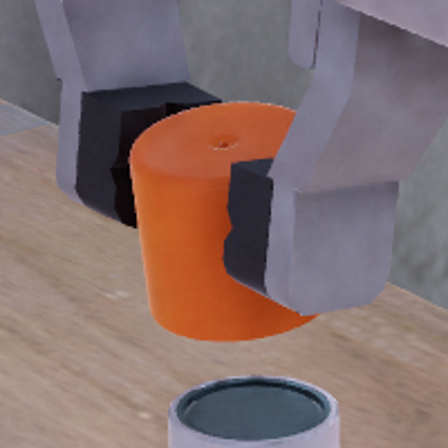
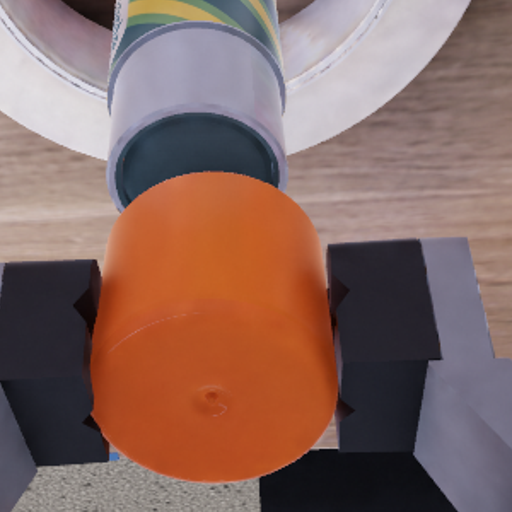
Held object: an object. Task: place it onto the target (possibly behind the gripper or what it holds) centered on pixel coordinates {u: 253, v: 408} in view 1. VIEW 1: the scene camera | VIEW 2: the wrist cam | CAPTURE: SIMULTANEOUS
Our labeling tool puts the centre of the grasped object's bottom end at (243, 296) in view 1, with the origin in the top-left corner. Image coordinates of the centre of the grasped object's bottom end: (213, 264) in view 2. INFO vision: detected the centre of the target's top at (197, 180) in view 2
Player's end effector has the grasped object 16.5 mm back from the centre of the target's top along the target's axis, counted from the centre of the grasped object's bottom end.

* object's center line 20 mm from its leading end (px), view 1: (226, 168)
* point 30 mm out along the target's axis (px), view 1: (249, 211)
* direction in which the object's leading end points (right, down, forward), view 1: [0.10, 0.85, 0.52]
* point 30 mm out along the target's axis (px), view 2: (198, 346)
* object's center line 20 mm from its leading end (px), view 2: (211, 374)
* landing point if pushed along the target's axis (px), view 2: (211, 180)
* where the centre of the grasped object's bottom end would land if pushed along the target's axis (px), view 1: (245, 404)
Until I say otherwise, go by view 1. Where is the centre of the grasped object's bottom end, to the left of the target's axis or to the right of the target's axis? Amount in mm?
left, 1 mm
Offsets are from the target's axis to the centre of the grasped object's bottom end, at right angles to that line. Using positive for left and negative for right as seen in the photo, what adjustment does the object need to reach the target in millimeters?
-1 mm
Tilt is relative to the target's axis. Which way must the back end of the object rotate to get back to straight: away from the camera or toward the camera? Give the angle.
Away from the camera, 5°
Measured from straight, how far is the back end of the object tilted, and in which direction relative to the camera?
5°, toward the camera
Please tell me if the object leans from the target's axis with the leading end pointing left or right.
right
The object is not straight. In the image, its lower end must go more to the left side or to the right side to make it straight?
left
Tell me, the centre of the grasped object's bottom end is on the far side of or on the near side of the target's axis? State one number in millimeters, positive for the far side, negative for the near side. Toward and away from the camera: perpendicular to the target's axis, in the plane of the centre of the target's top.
2
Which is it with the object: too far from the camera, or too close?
Too far from the camera, 2 mm.
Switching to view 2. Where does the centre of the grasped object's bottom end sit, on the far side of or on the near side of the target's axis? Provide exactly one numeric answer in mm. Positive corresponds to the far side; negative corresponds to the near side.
0
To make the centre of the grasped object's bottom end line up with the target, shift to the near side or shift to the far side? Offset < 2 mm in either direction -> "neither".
neither
